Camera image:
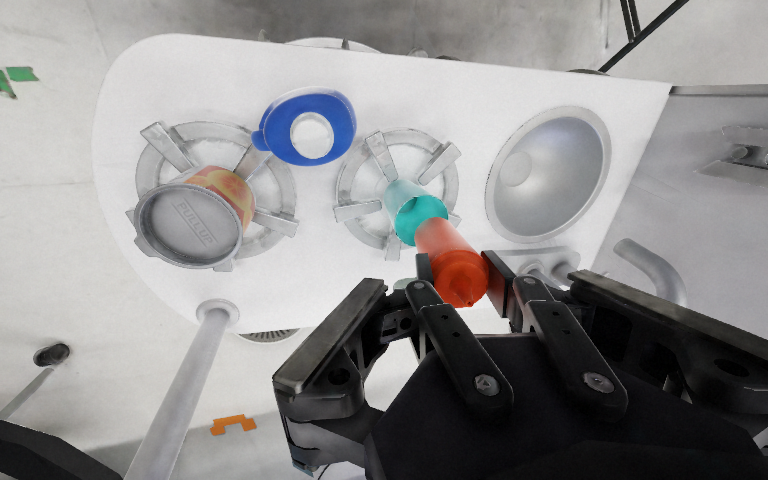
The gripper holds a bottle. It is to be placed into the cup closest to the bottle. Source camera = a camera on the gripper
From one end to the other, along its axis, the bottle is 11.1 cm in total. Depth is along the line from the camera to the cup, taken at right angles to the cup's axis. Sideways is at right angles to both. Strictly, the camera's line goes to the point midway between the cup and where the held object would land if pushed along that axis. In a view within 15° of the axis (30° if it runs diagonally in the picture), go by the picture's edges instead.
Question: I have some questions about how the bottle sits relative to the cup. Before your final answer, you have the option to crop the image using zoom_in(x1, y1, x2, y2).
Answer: zoom_in(380, 150, 580, 350)
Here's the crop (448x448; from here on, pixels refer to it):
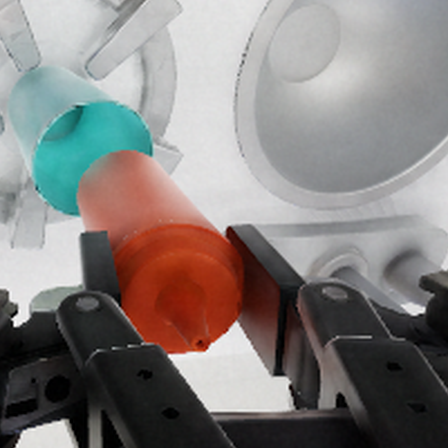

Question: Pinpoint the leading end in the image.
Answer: (123,195)

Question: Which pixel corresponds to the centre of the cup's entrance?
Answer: (93,161)

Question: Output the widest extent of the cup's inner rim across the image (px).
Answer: 123 px

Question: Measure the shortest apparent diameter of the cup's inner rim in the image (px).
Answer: 104 px

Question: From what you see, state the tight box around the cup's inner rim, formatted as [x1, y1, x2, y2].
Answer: [34, 102, 151, 215]

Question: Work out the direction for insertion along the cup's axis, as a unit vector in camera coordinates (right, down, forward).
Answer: [-0.21, -0.45, 0.87]

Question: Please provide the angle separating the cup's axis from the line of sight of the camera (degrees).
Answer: 31 deg

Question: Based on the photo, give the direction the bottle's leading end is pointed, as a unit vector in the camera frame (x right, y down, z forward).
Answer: [0.02, -0.28, 0.96]

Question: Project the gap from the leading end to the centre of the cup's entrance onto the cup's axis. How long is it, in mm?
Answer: 8 mm

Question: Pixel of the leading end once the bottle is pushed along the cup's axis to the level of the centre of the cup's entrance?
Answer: (116,186)

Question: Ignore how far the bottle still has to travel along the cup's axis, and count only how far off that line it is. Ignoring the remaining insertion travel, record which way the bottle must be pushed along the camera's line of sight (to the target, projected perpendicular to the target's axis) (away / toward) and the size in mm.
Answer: Toward, 15 mm

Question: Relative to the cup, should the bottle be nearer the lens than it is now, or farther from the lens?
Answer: Nearer

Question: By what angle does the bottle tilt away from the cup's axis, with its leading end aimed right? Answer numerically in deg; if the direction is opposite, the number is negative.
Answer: +3

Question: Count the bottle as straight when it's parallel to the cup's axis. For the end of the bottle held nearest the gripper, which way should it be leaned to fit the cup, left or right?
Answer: right

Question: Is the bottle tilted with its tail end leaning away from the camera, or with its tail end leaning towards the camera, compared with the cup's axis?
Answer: Towards
